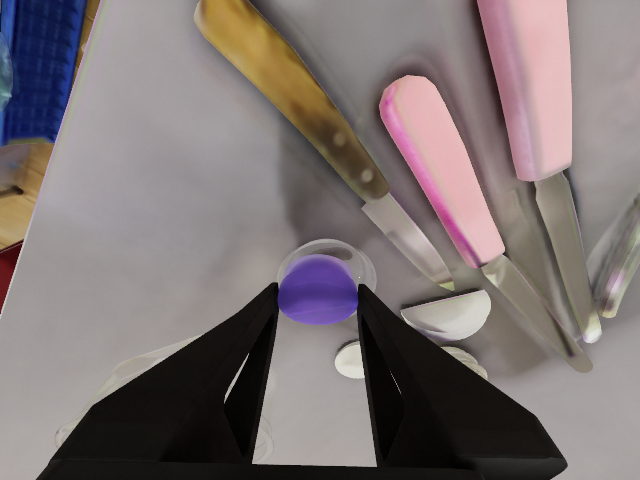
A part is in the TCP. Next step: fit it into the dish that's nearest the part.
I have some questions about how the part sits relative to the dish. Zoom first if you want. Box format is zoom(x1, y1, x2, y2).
zoom(200, 170, 410, 380)
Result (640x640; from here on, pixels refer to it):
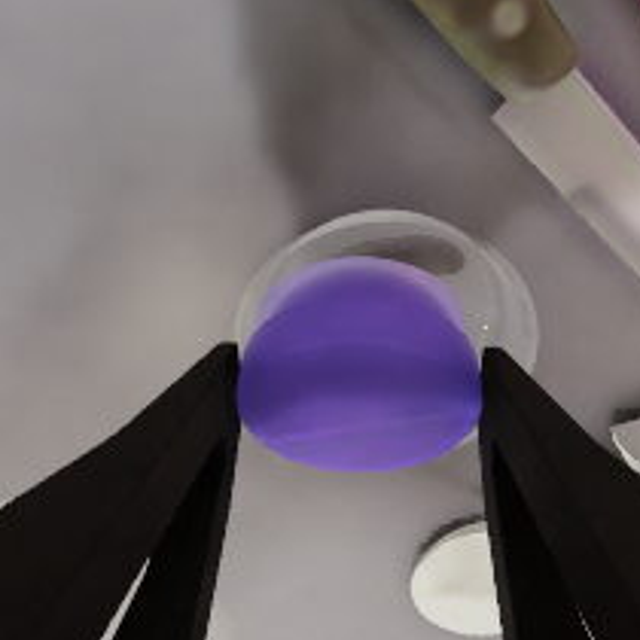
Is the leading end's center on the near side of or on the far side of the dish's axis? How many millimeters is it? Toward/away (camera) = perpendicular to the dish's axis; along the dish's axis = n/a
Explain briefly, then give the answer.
Leading end at (361, 326), dish at (385, 348)
Gap along the axis ≈ 6.5 mm
Pushed straight in, it lands at (361, 306)
Its miss has a component of 43.1 px to the near side
Scale that way ≈ 4.25 px/mm
Offset = 43.1 / 4.25 = 10.1 mm
=> 10.1 mm to the near side
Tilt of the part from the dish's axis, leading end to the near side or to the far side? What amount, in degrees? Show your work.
If it were straight, the part would be seen about 35° from end-on
It's seen about 52° from end-on
Its tail end leans 52 - 35 = 17° to the far side, so its leading end points to the near side
=> 17° to the near side
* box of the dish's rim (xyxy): [242, 223, 528, 454]
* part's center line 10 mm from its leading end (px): (360, 372)
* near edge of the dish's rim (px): (382, 220)
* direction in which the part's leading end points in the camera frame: [0.02, -0.68, 0.73]
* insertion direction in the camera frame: [-0.01, -0.44, 0.90]
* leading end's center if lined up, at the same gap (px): (386, 370)
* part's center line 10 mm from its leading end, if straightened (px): (361, 360)
